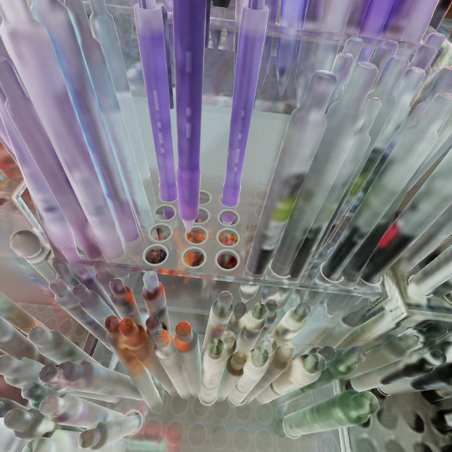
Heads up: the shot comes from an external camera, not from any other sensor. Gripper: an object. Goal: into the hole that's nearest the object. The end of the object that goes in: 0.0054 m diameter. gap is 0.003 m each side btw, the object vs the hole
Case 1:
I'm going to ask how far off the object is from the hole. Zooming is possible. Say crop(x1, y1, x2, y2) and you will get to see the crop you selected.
crop(140, 190, 240, 290)
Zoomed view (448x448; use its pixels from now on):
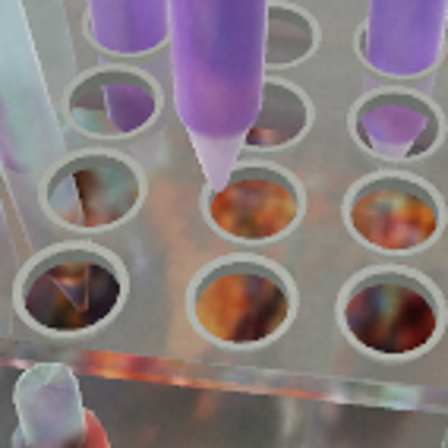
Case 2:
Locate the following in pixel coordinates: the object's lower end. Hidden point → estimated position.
[218, 191]
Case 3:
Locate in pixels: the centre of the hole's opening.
[253, 200]
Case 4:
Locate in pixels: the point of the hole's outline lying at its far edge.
[252, 165]
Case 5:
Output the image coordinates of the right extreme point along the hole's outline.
[298, 200]
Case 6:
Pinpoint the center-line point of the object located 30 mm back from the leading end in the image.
[218, 13]
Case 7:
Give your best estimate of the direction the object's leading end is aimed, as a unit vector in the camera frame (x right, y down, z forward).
[-0.10, 0.68, 0.73]
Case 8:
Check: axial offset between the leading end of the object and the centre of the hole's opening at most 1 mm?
yes
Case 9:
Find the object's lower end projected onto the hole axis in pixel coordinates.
[253, 198]
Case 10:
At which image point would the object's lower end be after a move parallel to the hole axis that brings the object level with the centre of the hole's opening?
[218, 193]
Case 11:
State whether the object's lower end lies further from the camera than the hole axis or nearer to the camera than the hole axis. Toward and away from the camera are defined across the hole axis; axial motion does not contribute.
further
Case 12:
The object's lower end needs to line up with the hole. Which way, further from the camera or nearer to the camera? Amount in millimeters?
nearer, 1.3 mm
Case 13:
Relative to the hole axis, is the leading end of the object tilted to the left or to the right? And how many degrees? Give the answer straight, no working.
left, 1°
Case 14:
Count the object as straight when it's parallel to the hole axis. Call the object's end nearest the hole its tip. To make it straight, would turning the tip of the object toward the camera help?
No
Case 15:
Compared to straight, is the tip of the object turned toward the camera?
Yes
